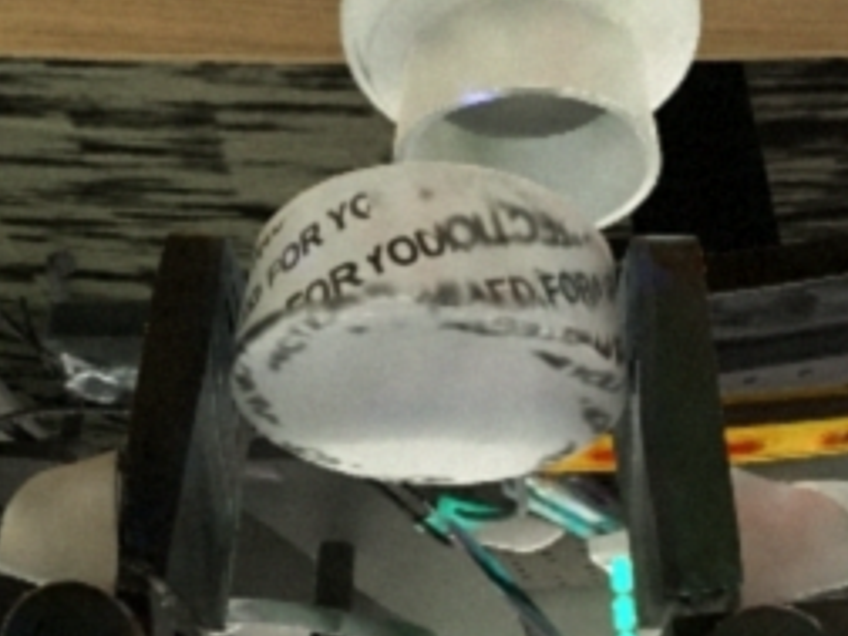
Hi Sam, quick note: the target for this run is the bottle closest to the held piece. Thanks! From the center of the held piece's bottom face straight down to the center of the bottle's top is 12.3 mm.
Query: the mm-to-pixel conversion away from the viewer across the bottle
5.1
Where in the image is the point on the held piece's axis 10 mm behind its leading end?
(429,347)
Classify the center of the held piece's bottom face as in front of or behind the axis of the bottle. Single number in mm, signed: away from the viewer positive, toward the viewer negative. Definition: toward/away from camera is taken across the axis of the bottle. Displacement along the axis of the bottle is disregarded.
0.5
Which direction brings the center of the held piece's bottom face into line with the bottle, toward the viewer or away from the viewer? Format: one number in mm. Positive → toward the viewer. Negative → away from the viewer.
0.5
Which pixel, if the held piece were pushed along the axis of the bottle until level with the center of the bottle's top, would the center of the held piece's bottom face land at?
(436,176)
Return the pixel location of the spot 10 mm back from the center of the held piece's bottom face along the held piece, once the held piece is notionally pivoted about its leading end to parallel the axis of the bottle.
(431,351)
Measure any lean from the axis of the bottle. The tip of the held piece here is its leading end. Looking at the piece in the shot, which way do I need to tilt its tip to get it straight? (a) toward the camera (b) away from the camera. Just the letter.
a
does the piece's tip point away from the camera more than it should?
yes
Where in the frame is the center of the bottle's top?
(526,173)
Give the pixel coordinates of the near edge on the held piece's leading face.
(426,152)
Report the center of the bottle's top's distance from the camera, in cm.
12.2 cm
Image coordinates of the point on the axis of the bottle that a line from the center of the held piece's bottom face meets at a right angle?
(529,266)
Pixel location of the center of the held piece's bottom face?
(433,268)
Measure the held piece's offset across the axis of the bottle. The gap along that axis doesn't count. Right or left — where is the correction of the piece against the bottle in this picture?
Right
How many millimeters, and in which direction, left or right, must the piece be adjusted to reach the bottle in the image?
10.3 mm, right
